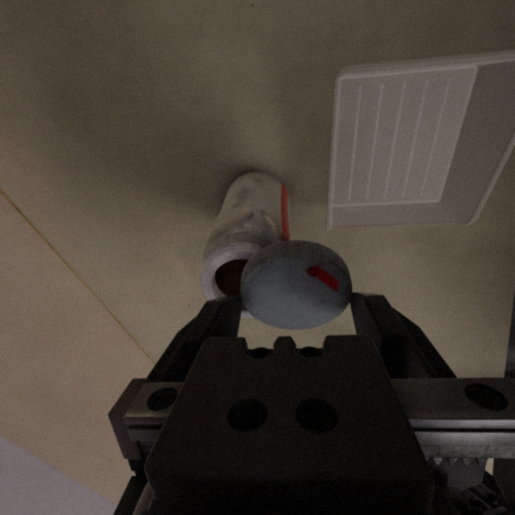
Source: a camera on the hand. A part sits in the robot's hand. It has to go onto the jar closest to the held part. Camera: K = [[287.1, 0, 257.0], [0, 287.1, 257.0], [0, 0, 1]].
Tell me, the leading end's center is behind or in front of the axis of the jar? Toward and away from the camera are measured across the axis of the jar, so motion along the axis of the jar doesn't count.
In front
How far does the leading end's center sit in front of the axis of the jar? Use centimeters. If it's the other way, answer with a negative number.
0.82
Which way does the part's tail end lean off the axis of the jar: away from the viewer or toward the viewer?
Away
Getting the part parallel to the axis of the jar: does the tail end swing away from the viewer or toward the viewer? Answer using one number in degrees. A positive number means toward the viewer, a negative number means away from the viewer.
5
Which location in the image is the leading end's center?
(294, 282)
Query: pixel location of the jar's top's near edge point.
(242, 251)
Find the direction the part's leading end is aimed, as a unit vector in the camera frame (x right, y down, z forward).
[0.07, -0.63, 0.77]
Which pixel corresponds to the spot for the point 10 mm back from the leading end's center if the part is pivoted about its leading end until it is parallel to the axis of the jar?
(295, 297)
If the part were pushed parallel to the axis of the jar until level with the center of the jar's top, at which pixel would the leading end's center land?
(294, 278)
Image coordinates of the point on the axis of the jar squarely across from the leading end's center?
(242, 292)
